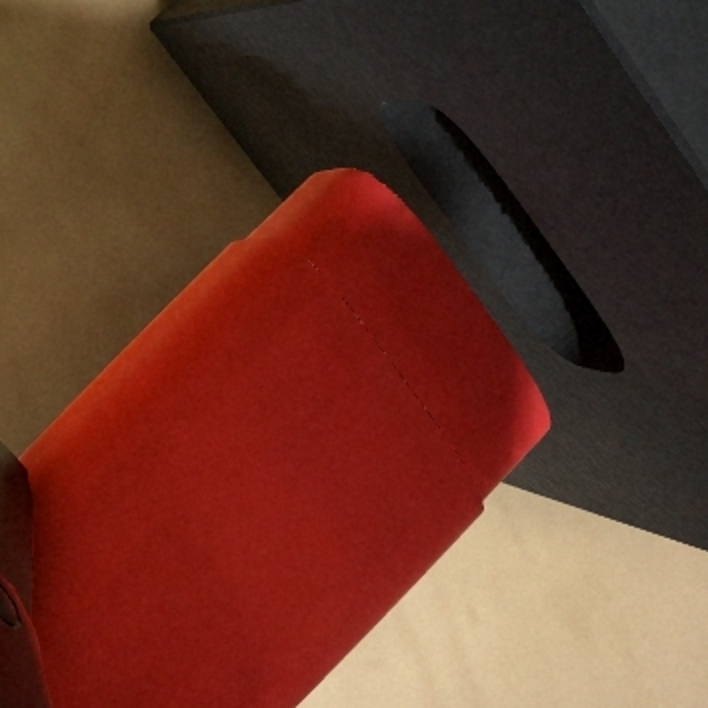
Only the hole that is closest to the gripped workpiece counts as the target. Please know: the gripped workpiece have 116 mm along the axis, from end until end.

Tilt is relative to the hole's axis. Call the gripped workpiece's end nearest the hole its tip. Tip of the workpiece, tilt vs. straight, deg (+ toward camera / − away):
-9.3°

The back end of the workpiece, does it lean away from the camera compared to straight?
No

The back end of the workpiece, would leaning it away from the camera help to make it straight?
Yes

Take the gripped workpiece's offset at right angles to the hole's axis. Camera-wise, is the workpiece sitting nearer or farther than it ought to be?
nearer

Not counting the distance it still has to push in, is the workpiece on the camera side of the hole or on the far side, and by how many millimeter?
On the camera side, 6.4 mm.

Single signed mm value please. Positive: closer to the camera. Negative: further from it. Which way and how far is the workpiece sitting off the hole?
6.4
